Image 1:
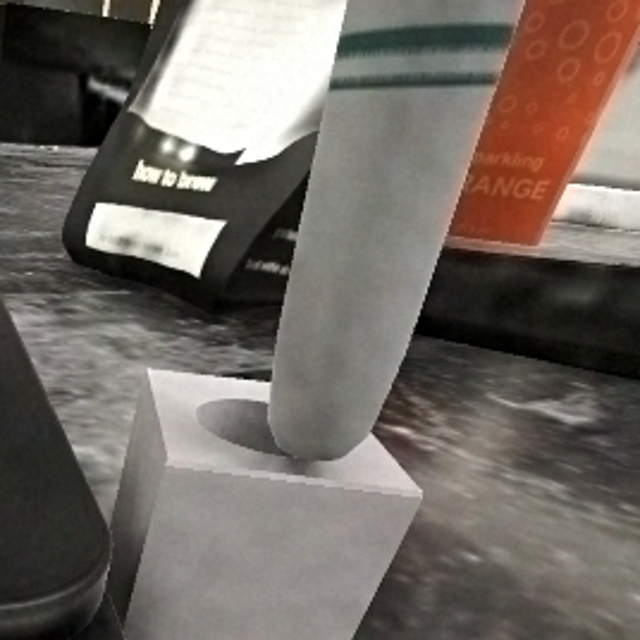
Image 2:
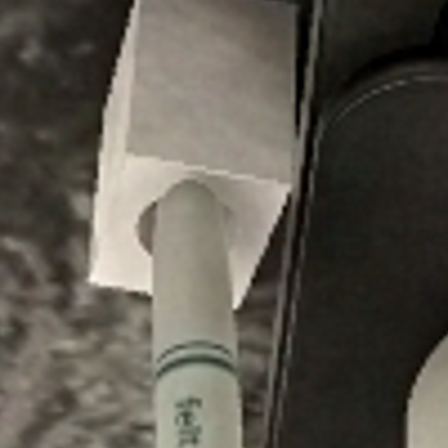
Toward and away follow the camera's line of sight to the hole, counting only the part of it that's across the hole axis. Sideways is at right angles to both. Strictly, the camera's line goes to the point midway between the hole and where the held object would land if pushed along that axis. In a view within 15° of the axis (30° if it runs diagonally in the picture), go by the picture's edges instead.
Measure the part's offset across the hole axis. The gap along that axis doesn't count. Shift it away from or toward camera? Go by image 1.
Away

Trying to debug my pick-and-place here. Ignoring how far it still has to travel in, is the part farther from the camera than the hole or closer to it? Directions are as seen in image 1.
Closer

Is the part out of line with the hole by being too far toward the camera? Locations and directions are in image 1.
Yes

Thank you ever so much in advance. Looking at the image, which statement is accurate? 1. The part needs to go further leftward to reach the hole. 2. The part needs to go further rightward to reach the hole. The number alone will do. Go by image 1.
1

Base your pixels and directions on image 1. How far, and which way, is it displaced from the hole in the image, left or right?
4.8 mm right

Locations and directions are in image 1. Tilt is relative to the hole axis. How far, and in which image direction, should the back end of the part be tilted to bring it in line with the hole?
5° to the right

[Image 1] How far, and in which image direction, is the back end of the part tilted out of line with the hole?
5° to the left

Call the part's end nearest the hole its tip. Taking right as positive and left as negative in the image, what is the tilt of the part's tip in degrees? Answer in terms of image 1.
5°
